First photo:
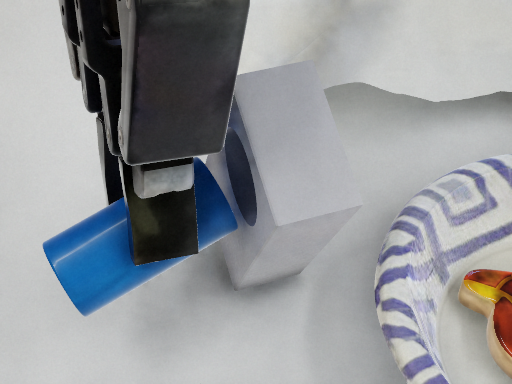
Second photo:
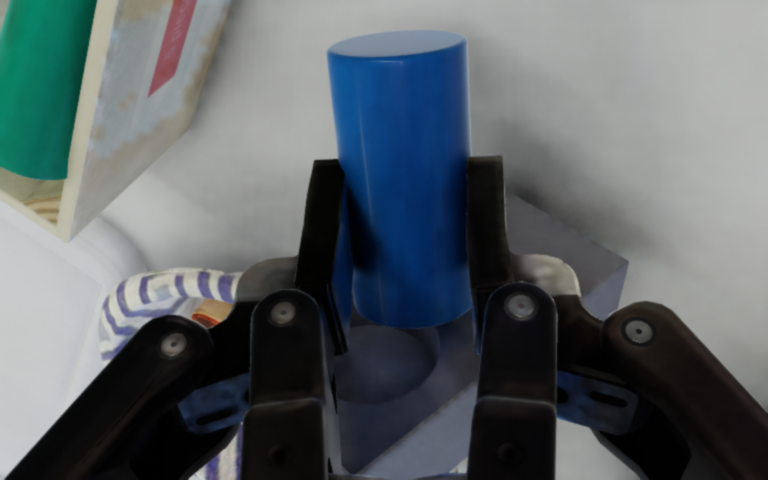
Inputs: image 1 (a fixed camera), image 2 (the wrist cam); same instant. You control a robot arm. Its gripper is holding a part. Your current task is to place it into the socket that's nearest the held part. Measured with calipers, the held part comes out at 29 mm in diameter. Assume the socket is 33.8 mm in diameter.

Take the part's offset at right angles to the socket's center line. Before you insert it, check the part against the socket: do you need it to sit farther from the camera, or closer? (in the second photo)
Closer
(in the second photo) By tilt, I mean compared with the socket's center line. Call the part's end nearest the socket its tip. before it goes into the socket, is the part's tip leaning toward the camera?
yes
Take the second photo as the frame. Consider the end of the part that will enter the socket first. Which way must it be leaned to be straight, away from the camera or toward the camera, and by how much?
Away from the camera, 16°
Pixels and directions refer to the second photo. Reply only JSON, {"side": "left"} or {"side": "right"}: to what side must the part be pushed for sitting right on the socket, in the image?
{"side": "left"}
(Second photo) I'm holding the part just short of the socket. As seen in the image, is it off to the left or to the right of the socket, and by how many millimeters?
To the right, 11.4 mm
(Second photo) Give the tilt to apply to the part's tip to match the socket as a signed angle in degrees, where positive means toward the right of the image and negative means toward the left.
-3°
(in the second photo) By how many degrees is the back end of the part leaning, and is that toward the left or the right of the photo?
3°, toward the left.
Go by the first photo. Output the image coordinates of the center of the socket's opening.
(240, 177)
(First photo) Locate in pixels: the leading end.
(217, 192)
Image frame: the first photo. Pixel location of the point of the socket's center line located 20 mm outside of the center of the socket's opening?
(182, 190)
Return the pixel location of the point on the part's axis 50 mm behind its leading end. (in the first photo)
(89, 265)
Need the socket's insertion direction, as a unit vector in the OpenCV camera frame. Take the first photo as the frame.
[0.94, -0.23, 0.24]
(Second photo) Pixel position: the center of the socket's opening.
(367, 344)
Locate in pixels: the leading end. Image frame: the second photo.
(415, 298)
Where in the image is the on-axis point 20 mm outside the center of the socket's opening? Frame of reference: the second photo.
(364, 282)
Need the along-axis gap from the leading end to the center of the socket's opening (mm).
5.9 mm
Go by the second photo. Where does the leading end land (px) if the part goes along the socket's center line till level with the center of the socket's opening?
(414, 315)
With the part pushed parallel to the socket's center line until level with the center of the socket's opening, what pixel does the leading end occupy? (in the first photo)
(233, 188)
